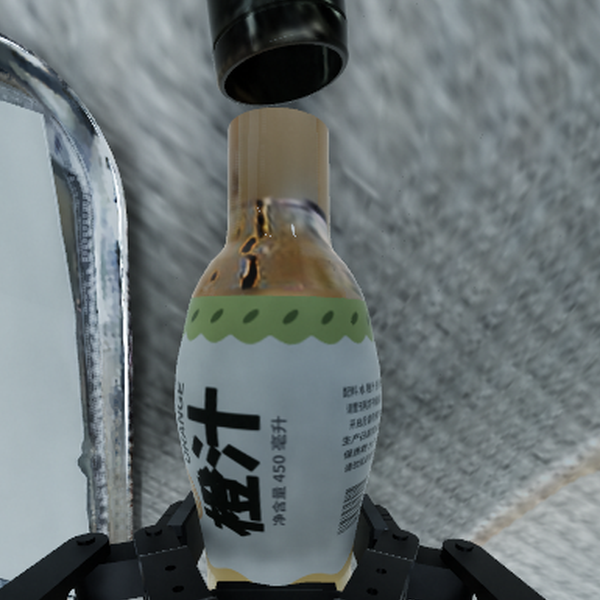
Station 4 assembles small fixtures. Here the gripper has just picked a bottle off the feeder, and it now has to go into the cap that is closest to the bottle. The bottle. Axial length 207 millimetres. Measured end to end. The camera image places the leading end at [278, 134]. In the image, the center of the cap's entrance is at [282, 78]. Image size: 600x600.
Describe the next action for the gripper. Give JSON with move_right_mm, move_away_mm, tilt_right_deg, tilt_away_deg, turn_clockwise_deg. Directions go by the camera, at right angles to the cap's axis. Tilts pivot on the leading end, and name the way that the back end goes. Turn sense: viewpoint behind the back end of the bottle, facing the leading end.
{"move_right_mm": 2.6, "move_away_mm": -2.4, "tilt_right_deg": 9, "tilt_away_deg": 7, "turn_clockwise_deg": 0}
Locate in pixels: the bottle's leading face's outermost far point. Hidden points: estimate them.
[280, 155]
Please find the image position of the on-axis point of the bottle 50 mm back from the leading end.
[279, 342]
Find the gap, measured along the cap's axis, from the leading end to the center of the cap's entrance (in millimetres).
8.9 mm
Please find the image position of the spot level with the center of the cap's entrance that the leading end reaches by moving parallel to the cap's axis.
[273, 85]
